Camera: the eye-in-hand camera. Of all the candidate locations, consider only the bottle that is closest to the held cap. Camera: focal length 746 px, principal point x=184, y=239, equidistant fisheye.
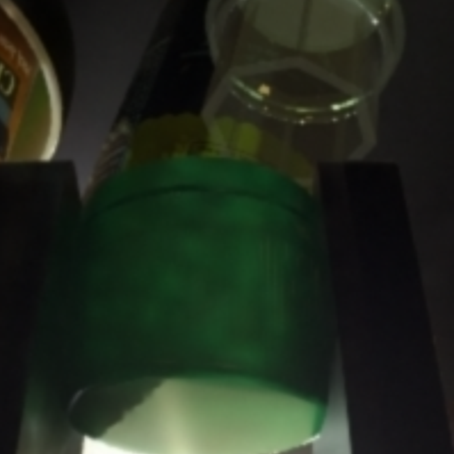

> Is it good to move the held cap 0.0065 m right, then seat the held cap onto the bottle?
No. Swing the held cap's back end 10° left and 5° to the near side, pivoting on its leading end. Then make that move, and push it straight on.
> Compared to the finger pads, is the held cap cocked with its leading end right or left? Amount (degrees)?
0°
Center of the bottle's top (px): x=288, y=127
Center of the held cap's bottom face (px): x=202, y=234
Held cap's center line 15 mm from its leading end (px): x=198, y=374
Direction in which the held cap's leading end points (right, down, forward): [0.04, -0.83, 0.56]
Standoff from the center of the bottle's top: 0.0173 m
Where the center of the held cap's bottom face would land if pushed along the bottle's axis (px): x=231, y=121
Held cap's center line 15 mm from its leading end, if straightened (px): x=168, y=363
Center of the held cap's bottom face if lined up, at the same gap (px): x=267, y=243
